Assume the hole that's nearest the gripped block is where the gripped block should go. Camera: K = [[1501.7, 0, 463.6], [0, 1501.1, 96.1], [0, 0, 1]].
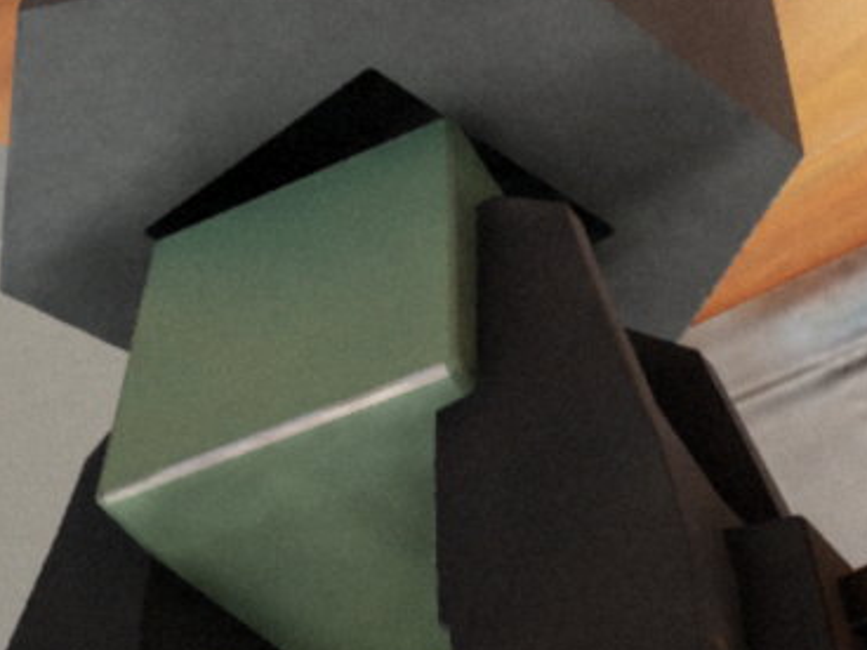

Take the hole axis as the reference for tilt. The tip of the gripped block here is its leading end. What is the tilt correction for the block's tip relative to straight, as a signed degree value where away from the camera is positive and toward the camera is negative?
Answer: -12°
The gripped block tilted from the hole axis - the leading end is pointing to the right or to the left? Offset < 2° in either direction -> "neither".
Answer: neither
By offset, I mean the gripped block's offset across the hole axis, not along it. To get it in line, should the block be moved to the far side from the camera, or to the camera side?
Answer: To the camera side, 2.5 mm.
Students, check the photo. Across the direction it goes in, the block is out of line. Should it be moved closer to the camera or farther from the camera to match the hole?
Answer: Closer
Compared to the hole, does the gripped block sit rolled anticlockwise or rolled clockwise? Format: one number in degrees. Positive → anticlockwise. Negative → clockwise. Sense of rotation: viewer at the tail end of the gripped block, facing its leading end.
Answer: -18
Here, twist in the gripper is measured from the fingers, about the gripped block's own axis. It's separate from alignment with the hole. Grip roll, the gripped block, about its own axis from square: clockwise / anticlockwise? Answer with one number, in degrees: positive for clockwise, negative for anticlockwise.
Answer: +8
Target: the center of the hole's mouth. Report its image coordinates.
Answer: (379, 231)
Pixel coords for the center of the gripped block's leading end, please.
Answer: (383, 289)
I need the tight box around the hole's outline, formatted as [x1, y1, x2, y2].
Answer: [141, 66, 618, 362]
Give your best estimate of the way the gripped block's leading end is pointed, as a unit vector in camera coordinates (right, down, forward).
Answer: [-0.02, -0.58, 0.81]
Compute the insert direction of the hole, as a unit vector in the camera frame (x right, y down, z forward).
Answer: [0.00, -0.74, 0.68]
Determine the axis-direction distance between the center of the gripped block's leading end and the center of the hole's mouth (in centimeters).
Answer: 0.45
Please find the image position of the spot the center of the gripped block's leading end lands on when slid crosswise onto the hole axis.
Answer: (377, 272)
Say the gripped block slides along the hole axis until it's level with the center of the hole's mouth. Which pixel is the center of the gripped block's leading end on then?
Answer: (385, 248)
